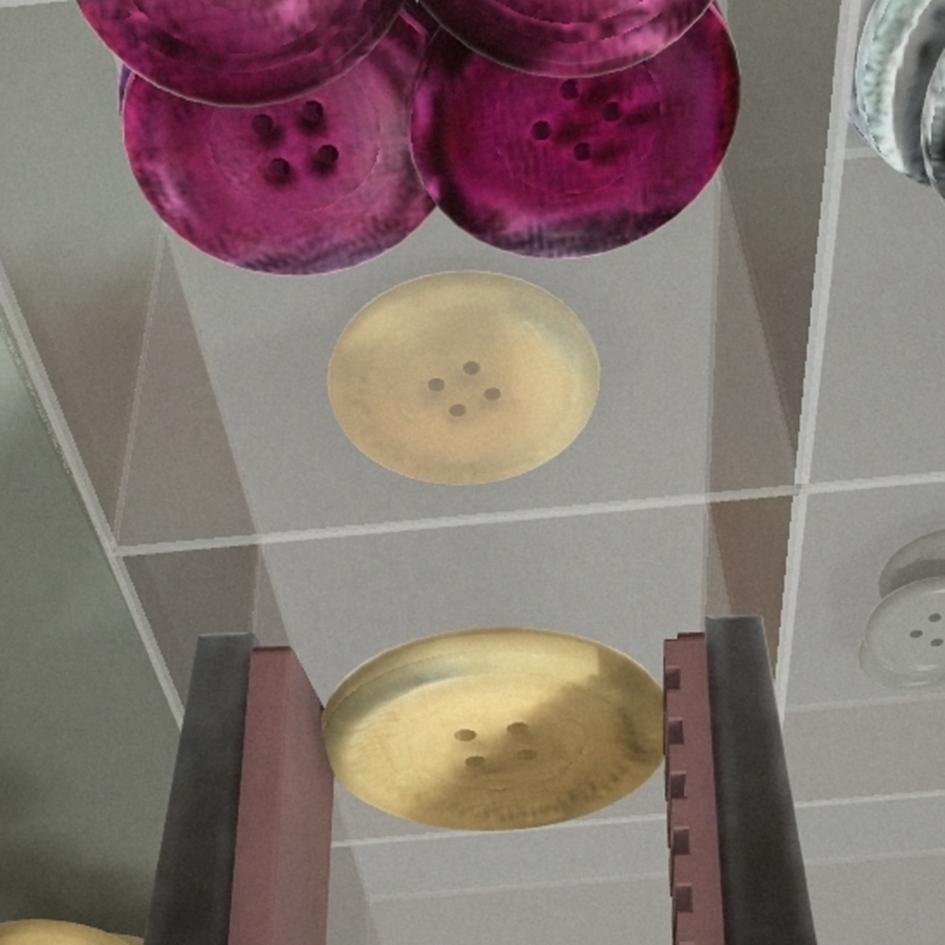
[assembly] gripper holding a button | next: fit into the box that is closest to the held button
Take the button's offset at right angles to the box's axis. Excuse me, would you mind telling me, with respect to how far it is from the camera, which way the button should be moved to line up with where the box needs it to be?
Farther from the camera
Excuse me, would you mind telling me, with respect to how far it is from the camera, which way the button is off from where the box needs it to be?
Too near the camera
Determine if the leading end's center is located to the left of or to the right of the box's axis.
right
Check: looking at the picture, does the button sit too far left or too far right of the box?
Too far right
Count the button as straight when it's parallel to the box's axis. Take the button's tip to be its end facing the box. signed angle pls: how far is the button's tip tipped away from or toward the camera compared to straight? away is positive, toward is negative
-4°
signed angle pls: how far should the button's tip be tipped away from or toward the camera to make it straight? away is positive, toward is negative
+4°
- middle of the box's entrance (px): [480, 695]
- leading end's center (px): [495, 719]
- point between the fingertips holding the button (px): [487, 700]
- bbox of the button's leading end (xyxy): [322, 620, 668, 802]
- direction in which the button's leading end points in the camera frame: [-0.03, -0.80, 0.60]
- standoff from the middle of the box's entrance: 8.2 mm
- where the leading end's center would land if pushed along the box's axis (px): [491, 644]
